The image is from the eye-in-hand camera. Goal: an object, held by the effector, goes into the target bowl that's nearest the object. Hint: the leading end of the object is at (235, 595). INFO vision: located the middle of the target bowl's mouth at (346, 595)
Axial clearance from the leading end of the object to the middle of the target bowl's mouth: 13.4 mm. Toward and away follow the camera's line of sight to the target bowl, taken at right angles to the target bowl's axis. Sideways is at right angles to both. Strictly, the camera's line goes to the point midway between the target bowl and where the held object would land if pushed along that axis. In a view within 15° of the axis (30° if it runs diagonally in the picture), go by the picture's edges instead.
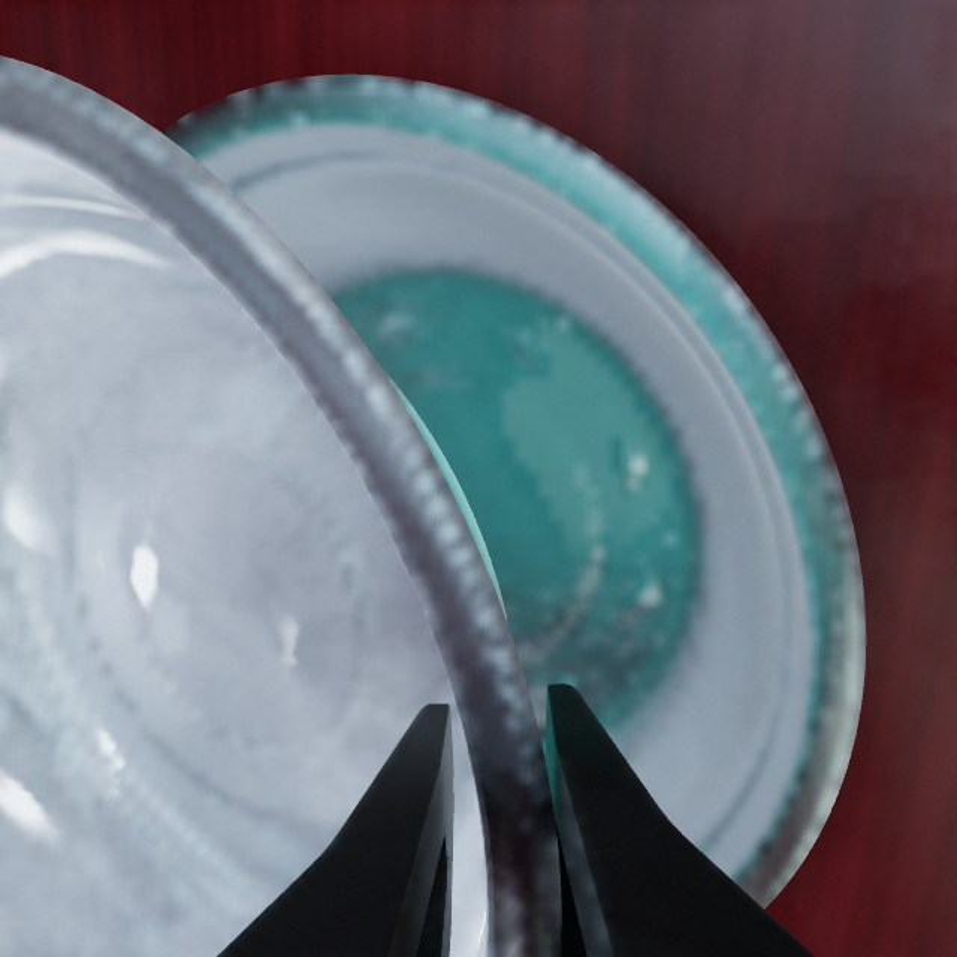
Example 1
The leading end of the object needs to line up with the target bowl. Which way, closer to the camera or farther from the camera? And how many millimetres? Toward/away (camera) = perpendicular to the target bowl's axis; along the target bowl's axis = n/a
11.4 mm closer
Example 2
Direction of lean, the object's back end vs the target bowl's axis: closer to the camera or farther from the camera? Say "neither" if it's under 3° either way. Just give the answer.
neither
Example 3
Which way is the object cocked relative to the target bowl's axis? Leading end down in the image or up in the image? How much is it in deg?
3° down
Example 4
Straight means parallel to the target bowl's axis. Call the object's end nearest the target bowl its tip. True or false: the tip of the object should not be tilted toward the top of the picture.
False
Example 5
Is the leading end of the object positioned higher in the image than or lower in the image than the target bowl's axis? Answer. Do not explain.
Higher
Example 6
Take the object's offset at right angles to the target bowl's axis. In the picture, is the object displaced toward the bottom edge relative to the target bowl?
No
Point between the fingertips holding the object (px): (498, 732)
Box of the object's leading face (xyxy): [53, 318, 473, 841]
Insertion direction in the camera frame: [0.44, -0.27, 0.85]
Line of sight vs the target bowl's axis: 42°
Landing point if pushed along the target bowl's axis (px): (280, 569)
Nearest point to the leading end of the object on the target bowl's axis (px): (304, 623)
